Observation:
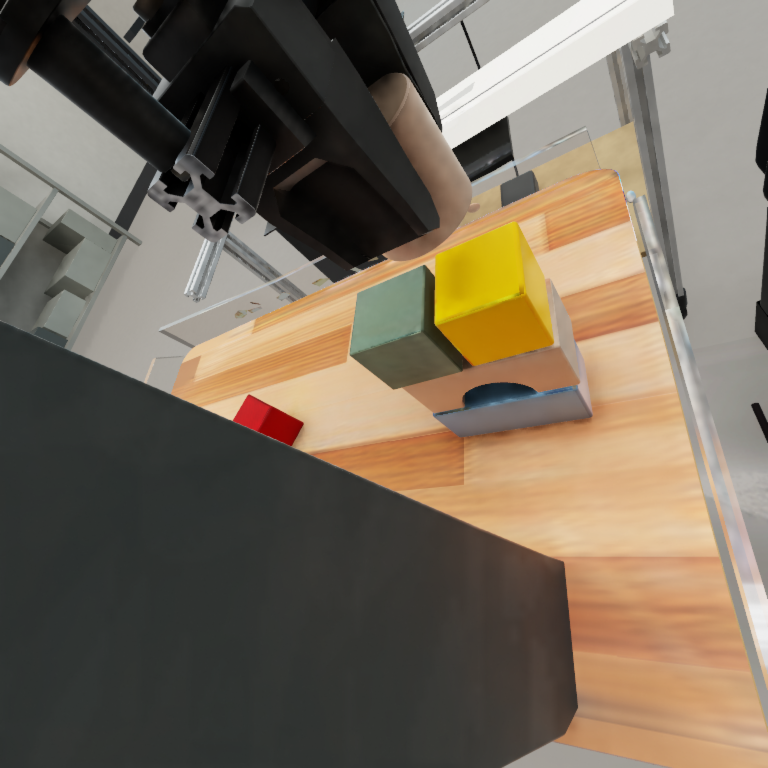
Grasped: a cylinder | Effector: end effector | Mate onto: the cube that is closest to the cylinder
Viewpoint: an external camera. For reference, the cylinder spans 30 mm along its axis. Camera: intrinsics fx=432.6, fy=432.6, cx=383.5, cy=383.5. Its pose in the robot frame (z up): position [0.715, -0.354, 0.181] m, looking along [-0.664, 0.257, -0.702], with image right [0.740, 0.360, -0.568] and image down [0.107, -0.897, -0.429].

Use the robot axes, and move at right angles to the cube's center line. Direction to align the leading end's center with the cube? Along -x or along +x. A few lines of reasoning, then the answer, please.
Move right ≈ 2.8 mm, along [0.71, 0.70, 0.00]
Move to the far side ≈ -1.6 mm, along [-0.70, 0.71, 0.00]
x: 2.8 × 0.71 + -1.6 × -0.7 = 3.1 mm
Final answer: +x
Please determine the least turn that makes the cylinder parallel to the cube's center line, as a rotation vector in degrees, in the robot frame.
[-1, 1, 0]
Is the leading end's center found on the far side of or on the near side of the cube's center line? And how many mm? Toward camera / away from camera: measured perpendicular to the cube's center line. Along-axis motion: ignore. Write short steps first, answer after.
Leading end at (423, 217), cube at (474, 271)
Gap along the axis ≈ 25.0 mm
Pushed straight on, it lands at (464, 274)
Its miss has a component of 3.6 px to the far side
Scale that way ≈ 2.19 px/mm
Offset = 3.6 / 2.19 = 1.6 mm
Final answer: far side, 1.6 mm
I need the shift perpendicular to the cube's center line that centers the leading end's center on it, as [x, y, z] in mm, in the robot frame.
[3.1, 0.8, 0.0]
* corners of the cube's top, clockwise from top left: (433, 254), (515, 217), (525, 293), (432, 325)
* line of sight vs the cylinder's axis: 57°
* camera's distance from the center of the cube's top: 13.9 cm
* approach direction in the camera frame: [0.57, 0.43, 0.70]
